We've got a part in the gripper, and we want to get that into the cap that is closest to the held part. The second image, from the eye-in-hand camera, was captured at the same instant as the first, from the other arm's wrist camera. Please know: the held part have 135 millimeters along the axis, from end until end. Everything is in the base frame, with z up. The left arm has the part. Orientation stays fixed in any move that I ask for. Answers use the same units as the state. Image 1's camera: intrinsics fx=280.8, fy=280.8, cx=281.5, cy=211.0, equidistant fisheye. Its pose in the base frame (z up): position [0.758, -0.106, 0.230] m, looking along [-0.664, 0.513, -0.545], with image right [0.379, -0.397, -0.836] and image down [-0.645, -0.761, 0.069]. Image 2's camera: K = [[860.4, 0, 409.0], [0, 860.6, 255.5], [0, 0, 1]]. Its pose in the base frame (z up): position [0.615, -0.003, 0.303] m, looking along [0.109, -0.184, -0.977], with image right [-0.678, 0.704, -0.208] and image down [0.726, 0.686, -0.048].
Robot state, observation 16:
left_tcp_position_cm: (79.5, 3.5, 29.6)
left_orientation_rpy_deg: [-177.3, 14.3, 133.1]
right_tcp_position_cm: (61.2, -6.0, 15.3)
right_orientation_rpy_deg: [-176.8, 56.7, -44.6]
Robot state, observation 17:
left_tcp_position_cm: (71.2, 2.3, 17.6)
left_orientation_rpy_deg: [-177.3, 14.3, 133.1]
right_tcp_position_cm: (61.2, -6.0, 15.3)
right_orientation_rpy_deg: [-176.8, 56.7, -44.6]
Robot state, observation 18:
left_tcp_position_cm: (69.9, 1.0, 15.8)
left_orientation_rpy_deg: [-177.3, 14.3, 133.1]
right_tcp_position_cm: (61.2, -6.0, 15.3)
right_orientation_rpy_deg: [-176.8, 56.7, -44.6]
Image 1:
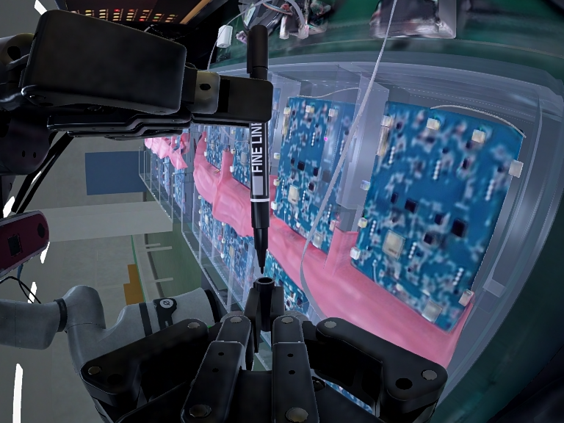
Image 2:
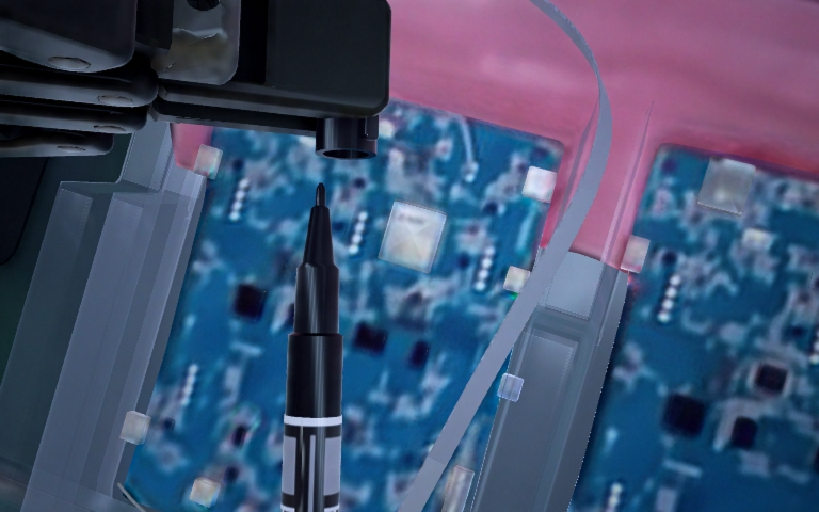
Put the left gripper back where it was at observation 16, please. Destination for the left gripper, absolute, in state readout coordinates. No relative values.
(79.5, 3.5, 29.6)
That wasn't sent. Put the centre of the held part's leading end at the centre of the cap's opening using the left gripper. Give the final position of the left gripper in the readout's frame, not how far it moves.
(69.3, 0.9, 15.4)
